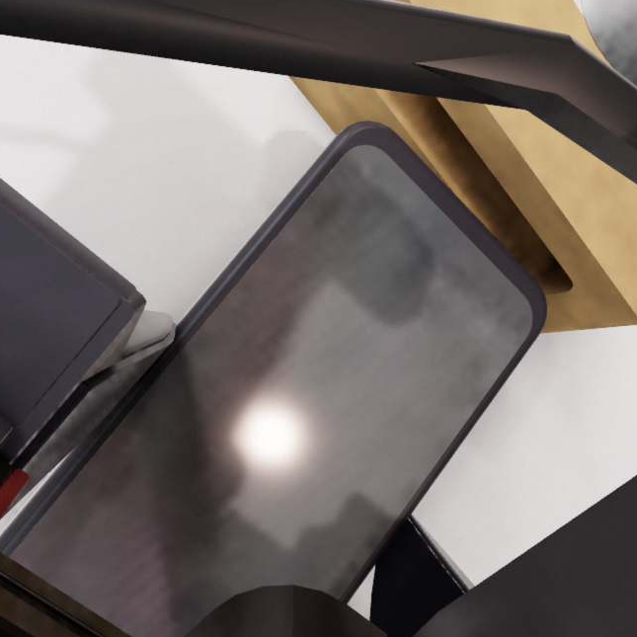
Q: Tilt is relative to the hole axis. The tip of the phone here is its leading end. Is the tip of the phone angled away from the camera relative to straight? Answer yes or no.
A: no
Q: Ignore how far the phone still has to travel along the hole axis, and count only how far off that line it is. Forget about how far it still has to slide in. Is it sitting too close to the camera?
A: No
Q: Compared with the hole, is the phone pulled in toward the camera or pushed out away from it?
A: Pushed out
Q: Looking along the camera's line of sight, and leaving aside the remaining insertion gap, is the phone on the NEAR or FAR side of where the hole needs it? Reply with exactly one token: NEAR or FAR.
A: FAR
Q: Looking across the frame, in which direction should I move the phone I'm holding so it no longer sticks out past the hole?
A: To the left.
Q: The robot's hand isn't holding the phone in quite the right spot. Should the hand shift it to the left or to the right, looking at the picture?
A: It should shift it to the left.
